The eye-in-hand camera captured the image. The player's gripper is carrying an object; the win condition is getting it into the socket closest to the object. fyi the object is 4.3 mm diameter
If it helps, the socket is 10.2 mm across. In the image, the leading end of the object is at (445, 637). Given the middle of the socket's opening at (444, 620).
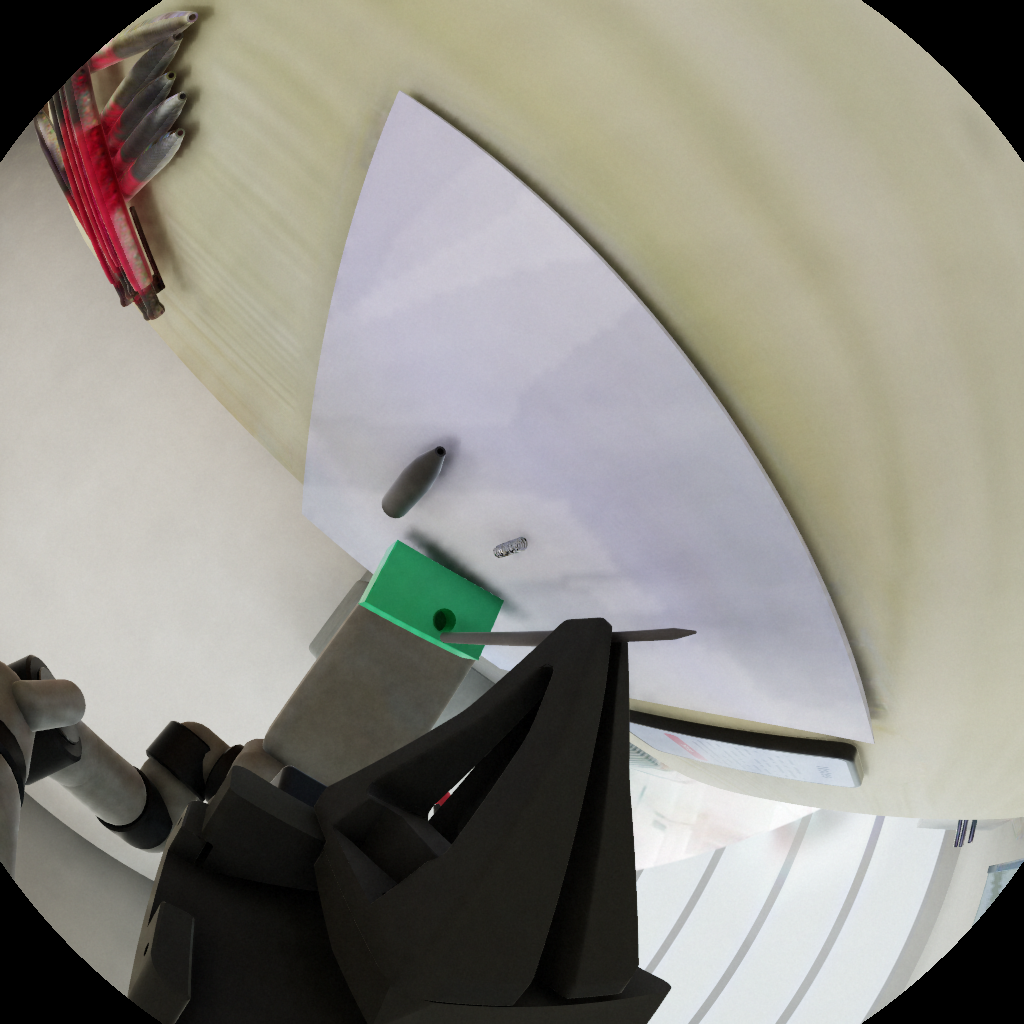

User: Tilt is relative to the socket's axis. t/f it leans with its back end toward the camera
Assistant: false

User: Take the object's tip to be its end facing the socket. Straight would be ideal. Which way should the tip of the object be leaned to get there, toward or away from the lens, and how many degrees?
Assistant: Away from the lens, 6°

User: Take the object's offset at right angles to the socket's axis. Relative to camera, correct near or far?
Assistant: Far

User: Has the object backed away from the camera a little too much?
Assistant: No
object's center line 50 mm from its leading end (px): (514, 638)
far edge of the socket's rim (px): (456, 620)
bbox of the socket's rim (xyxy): [433, 608, 455, 632]
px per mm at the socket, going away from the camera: 2.2
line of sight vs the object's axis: 24°
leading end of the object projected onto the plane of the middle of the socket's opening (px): (437, 636)
